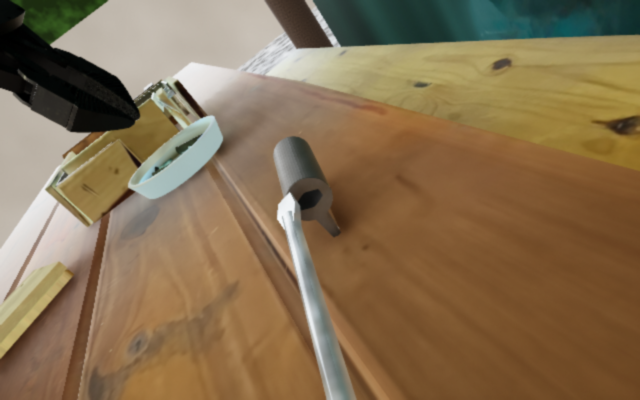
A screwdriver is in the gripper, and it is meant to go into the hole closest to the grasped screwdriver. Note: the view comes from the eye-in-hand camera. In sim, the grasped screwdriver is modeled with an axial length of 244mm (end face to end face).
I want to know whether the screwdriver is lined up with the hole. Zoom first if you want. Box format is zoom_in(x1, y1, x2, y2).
zoom_in(210, 120, 350, 260)
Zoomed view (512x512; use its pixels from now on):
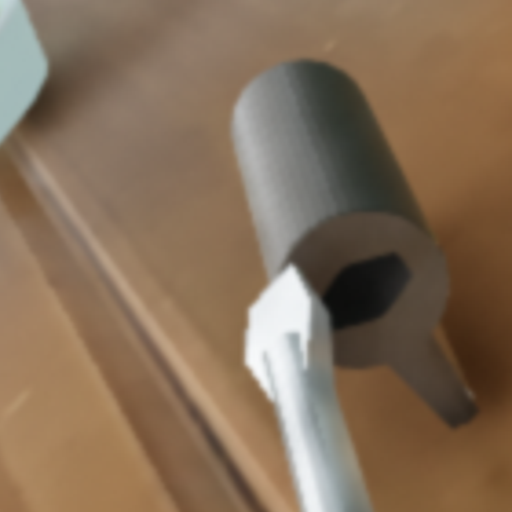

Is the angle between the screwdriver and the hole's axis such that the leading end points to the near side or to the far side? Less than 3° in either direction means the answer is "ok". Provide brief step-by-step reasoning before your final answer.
Leading end at (274, 289)
30 mm back along its center line: (312, 424)
If it were straight, that would be at (309, 424)
The difference has a component of 1.7 px to the far side
At about 9.24 px/mm, that's 1.7 / 9.24 = 0.2 mm
Its back end leans asin(0.2 / 30) = 0° that way
Answer: ok

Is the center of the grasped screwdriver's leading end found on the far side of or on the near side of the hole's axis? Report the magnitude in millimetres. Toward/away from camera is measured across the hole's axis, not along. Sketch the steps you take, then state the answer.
Leading end at (274, 289), hole at (363, 292)
Gap along the axis ≈ 1.7 mm
Pushed straight in, it lands at (272, 282)
Its miss has a component of 36.3 px to the near side
Scale that way ≈ 8.1 px/mm
Offset = 36.3 / 8.1 = 4.5 mm
Answer: Near side, 4.5 mm

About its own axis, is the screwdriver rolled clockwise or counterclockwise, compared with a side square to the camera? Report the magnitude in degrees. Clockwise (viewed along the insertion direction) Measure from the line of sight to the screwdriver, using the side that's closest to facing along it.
Counterclockwise, 33°

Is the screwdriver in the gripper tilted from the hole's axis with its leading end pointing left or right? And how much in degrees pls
0°
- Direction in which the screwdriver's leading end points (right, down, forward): [-0.19, -0.42, 0.89]
